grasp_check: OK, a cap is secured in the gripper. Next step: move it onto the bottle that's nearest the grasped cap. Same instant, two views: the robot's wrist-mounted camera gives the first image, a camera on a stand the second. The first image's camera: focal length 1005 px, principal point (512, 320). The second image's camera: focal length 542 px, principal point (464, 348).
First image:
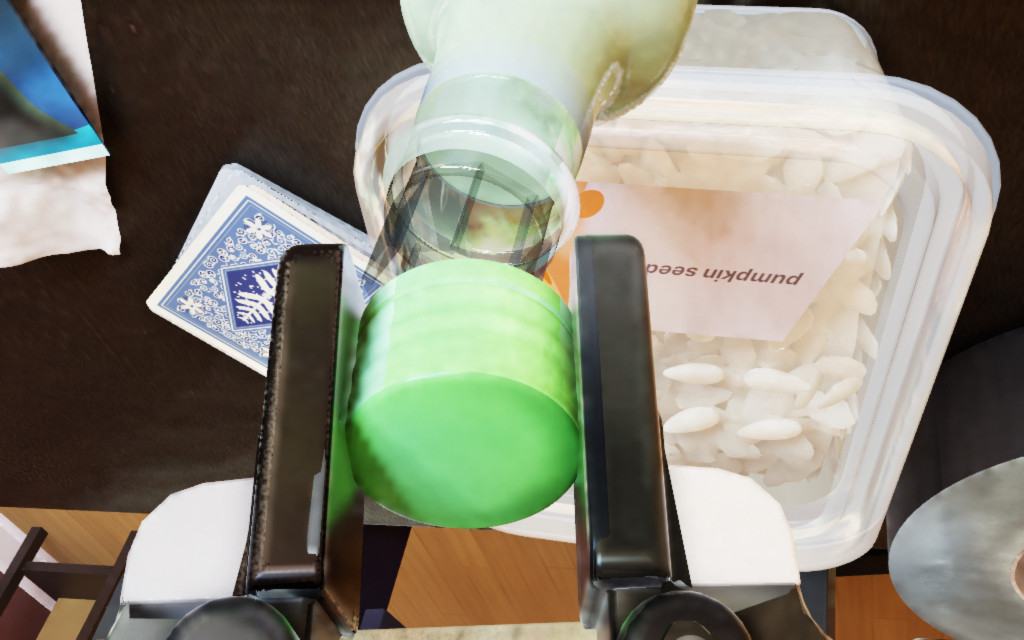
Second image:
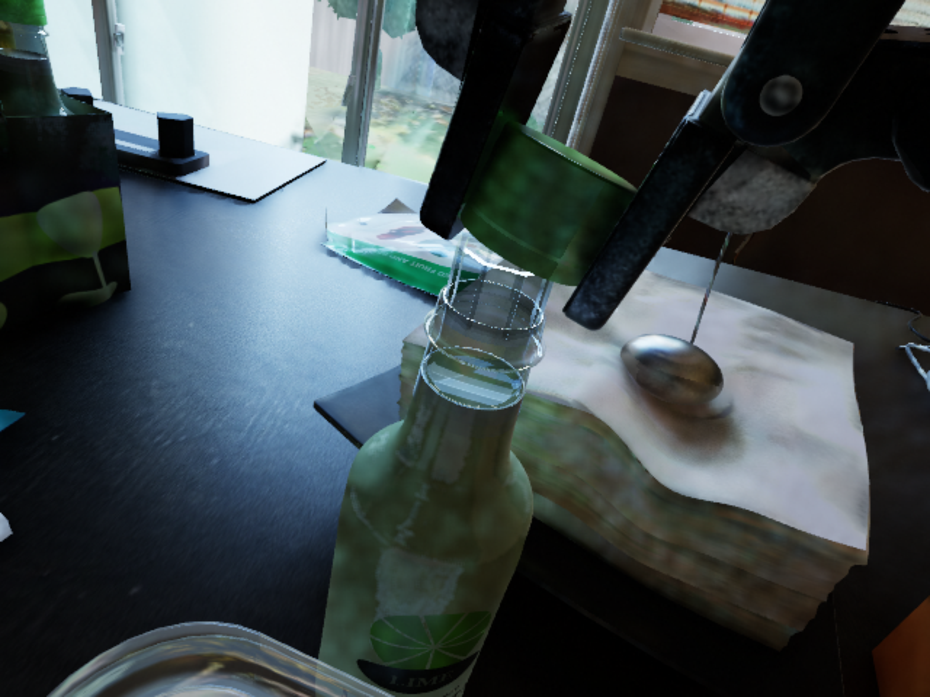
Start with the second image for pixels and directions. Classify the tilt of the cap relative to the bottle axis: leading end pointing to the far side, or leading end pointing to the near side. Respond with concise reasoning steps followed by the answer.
If it were straight, the cap would be seen about 71° from end-on
It's seen about 76° from end-on
Its rear end leans 76 - 71 = 5° to the far side, so its leading end points to the near side
Answer: near side
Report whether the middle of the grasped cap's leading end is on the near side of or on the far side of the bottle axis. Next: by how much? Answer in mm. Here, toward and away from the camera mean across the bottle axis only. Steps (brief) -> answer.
The second image: leading end at (523, 247), bottle at (508, 252)
The first image: leading end at (468, 342), bottle at (447, 301)
Let g be the gap along the axis, d the offset away from the second image's camera, and s the offset to the right in the second image
s ≈ 2.4 mm
In the second image it looks 1.4 mm out along the axis: 0.94 g + 0.34 d = 1.4
In the first image it looks 3.7 mm out along the axis: 0.77 g - 0.57 d - 0.29 s = 3.7
Solving: g = 2.9 mm, d = -3.8 mm
Answer: 3.8 mm to the near side
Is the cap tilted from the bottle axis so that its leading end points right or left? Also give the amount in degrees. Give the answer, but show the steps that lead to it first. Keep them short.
Leading end at (523, 247)
10 mm back along its center line: (550, 197)
If it were straight, that would be at (539, 193)
The difference has a component of 12.6 px right
At about 5.82 px/mm, that's 12.6 / 5.82 = 2.2 mm
Its rear end leans asin(2.2 / 10) = 13° that way, so its leading end points left
Answer: 13° left
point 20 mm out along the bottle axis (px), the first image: (401, 441)
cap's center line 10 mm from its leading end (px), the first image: (465, 404)
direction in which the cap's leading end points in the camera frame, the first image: [0.00, -0.67, 0.74]
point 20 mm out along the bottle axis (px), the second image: (538, 144)
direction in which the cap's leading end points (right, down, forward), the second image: [-0.43, 0.79, 0.44]
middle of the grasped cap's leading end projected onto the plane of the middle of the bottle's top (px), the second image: (518, 262)
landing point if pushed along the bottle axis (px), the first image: (474, 323)
